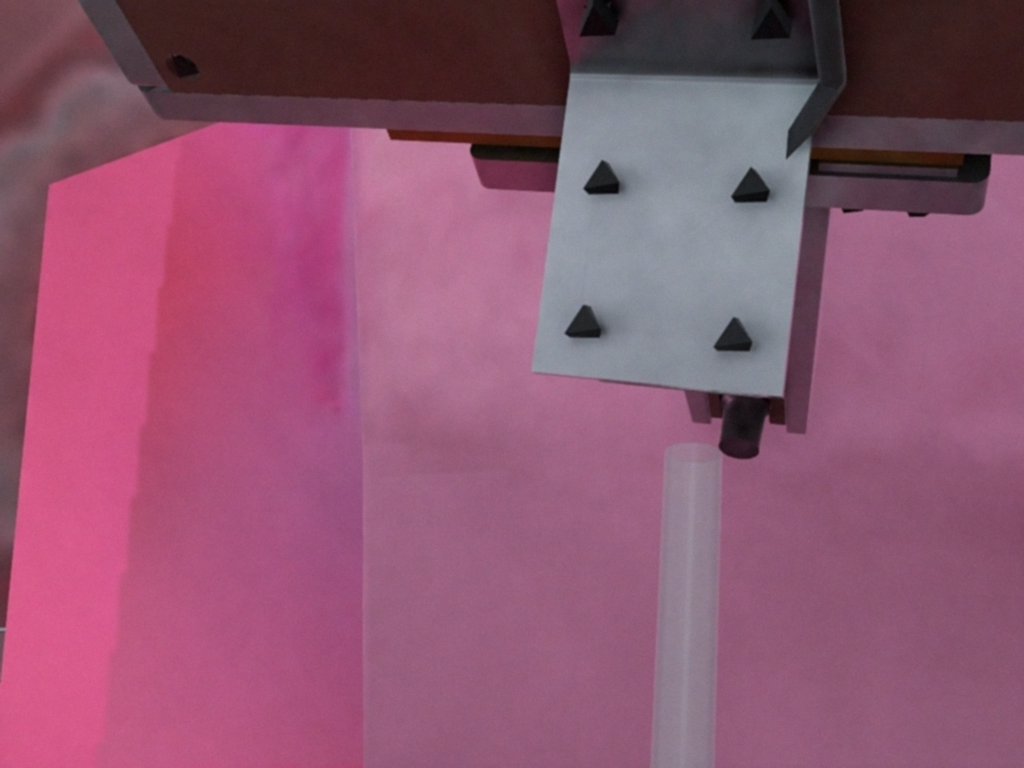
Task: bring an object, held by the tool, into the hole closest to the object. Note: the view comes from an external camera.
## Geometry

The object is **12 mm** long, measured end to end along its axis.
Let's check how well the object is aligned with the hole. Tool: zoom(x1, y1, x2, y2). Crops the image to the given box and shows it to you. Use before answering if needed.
zoom(660, 330, 880, 550)
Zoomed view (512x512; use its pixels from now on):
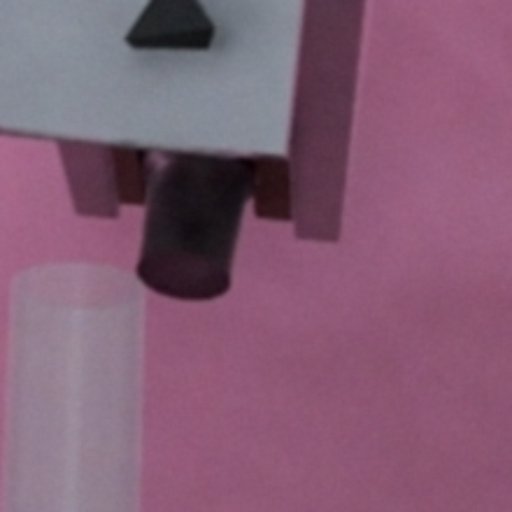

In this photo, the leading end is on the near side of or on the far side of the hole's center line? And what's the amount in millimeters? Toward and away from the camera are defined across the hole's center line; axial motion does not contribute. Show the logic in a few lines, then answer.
Leading end at [183, 276], hole at [77, 286]
Gap along the axis ≈ 3.5 mm
Pushed straight in, it lands at [182, 320]
Its miss has a component of 29.8 px to the far side
Scale that way ≈ 4.78 px/mm
Offset = 29.8 / 4.78 = 6.2 mm
Final answer: 6.2 mm to the far side

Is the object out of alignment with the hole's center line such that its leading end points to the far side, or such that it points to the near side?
near side

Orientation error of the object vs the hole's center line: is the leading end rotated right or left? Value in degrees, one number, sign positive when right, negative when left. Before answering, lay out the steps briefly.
Leading end at [183, 276]
10 mm back along its center line: [201, 164]
If it were straight, that would be at [185, 151]
The difference has a component of 16.2 px right
At about 13.5 px/mm, that's 16.2 / 13.5 = 1.2 mm
Its back end leans asin(1.2 / 10) = 7° that way, so its leading end points left
Final answer: -7

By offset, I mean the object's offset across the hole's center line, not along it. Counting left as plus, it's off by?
-7.6 mm

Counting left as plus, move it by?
7.6 mm

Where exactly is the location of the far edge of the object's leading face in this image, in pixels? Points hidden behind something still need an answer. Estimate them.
[181, 300]

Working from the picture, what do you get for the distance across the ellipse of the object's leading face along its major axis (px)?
98

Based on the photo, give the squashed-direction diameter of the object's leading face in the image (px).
49

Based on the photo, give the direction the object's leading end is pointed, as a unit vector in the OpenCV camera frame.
[-0.23, 0.82, -0.52]

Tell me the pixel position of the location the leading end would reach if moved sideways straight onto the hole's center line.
[79, 241]
